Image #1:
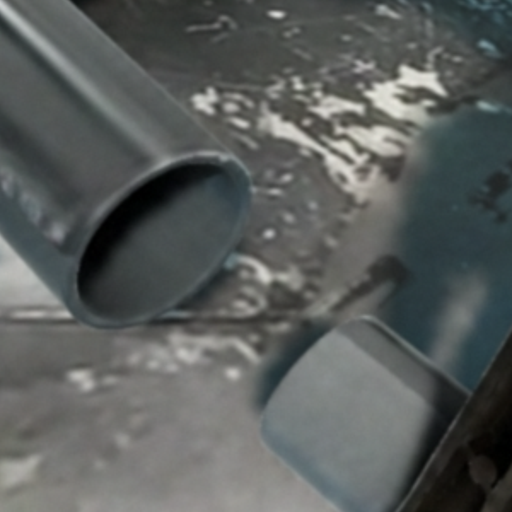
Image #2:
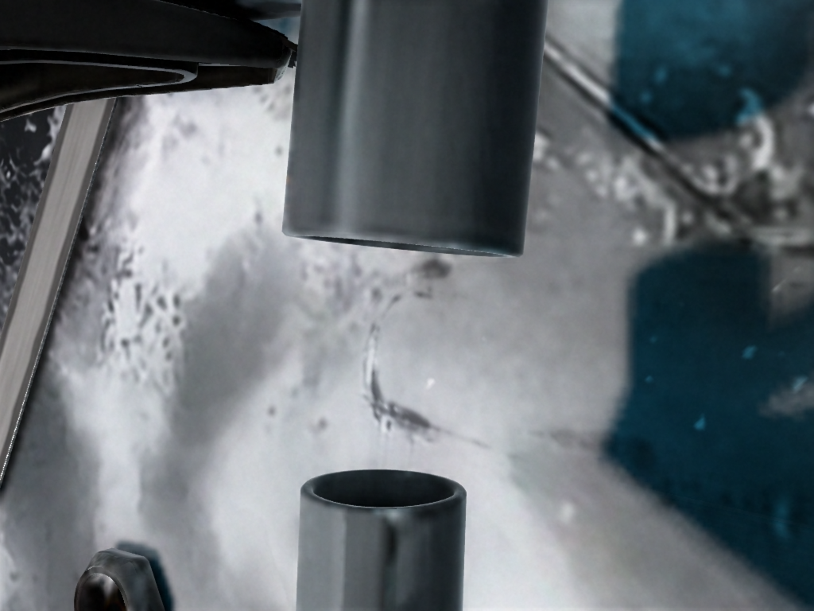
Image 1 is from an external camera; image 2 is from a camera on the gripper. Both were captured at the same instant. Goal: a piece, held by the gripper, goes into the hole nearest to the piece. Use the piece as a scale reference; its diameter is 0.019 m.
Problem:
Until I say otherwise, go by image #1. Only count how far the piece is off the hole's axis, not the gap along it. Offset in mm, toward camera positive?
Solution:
1 mm
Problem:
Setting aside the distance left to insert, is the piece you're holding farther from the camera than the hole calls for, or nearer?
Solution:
Nearer
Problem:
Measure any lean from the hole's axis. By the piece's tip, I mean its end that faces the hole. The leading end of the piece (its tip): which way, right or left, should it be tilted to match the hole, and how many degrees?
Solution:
Right, 5°
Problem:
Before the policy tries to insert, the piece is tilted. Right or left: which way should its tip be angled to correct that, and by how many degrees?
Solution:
Right, 5 degrees
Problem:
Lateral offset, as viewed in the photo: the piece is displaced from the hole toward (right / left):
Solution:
Right
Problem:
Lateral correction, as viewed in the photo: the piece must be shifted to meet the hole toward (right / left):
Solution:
Left
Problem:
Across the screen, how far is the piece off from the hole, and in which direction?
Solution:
2 mm to the right
